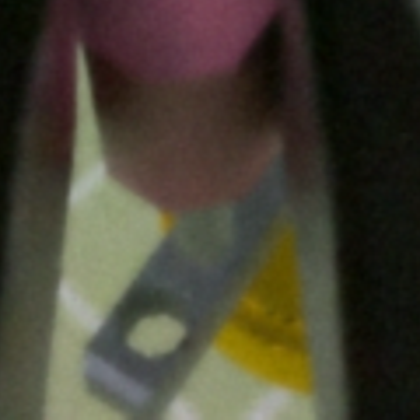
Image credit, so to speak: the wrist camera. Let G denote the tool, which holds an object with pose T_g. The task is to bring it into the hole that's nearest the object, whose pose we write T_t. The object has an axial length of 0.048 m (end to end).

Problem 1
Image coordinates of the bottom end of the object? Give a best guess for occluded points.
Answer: (206, 257)
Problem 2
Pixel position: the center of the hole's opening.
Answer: (154, 321)
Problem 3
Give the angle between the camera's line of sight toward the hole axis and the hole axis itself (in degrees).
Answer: 22
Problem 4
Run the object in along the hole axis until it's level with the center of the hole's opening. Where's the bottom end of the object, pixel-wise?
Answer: (216, 357)
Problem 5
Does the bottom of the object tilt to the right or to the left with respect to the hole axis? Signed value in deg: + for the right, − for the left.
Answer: 0
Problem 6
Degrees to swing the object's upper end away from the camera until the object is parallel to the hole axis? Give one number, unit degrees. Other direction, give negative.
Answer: 0
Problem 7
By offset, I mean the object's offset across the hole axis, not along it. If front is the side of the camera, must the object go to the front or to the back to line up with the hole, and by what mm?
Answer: To the back, 5 mm.
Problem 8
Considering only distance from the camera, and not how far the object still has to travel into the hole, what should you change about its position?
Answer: Move it farther from the camera
